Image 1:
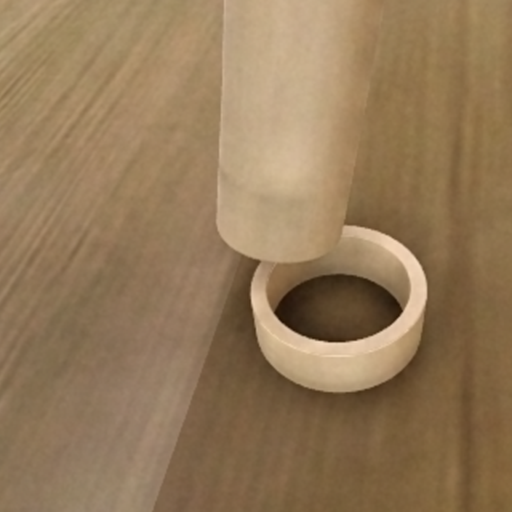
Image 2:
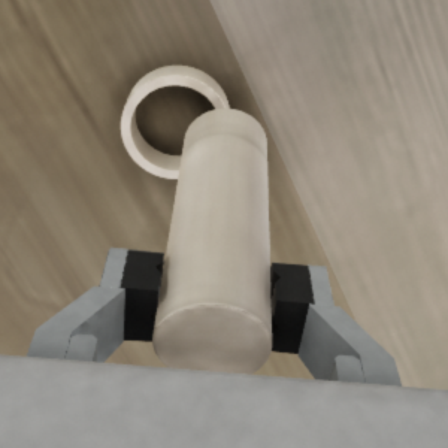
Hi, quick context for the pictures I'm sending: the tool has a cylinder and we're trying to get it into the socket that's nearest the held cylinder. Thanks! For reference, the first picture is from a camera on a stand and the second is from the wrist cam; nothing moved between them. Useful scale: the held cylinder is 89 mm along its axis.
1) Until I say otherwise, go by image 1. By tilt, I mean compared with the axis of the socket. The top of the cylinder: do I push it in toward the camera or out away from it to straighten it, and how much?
In toward the camera, 9 degrees

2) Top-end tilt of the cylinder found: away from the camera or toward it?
The top end is tilted 9° away from the camera.

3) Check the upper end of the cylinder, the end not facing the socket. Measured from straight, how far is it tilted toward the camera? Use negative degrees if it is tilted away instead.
-9°

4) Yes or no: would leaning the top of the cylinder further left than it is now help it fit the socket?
yes

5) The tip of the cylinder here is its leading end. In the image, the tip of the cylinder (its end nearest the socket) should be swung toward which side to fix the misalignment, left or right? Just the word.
right

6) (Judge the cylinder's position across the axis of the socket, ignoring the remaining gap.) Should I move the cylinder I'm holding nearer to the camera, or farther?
I should move it nearer.

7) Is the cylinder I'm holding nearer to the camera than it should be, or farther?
It's farther than it should be.

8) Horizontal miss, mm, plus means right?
-12.8 mm

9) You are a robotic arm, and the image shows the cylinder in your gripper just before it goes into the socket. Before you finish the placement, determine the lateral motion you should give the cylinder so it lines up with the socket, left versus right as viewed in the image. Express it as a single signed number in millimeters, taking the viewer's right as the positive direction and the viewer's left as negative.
+12.8 mm

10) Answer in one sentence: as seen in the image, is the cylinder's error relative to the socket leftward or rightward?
Its error is leftward.
